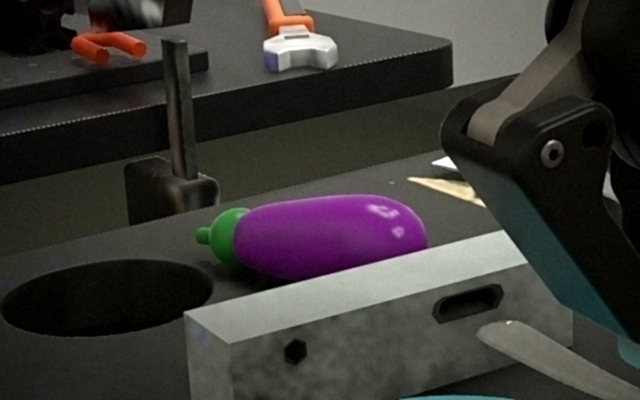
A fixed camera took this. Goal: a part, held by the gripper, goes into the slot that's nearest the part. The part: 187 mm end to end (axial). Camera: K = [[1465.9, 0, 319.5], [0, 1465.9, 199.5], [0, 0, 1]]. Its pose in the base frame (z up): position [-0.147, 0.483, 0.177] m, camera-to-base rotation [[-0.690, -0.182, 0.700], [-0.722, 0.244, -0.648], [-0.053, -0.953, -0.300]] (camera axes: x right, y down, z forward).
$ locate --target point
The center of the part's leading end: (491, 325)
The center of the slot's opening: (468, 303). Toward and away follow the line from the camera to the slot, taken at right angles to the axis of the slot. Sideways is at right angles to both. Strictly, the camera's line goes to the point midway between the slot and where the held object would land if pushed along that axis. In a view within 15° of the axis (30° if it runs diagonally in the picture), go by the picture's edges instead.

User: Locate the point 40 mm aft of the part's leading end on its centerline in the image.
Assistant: (582, 378)
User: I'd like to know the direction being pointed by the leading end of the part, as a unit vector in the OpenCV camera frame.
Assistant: [-0.48, -0.26, 0.84]
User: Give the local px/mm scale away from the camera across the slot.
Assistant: 2.7
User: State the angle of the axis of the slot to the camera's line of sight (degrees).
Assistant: 40°
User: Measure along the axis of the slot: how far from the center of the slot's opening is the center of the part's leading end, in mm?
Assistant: 10.6 mm
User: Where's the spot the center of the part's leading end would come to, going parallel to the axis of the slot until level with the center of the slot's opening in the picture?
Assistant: (468, 314)
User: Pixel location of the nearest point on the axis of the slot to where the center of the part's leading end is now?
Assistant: (490, 314)
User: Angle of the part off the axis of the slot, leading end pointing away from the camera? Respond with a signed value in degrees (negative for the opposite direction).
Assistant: 0
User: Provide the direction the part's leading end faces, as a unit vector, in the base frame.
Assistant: [0.97, -0.26, 0.03]
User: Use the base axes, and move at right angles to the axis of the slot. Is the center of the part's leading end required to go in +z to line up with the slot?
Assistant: Yes
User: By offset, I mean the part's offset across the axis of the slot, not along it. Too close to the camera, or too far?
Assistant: Too far.
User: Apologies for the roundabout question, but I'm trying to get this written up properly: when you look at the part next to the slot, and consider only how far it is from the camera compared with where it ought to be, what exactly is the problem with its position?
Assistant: It's too far from the camera
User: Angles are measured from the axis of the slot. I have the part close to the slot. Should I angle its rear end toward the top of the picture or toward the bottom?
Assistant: Top
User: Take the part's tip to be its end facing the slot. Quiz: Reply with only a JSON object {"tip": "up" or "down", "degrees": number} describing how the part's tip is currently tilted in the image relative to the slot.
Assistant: {"tip": "up", "degrees": 2}
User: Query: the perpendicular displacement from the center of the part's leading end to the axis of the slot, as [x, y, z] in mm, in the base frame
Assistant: [0.0, 0.1, 3.3]
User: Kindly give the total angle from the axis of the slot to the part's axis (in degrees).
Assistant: 2°
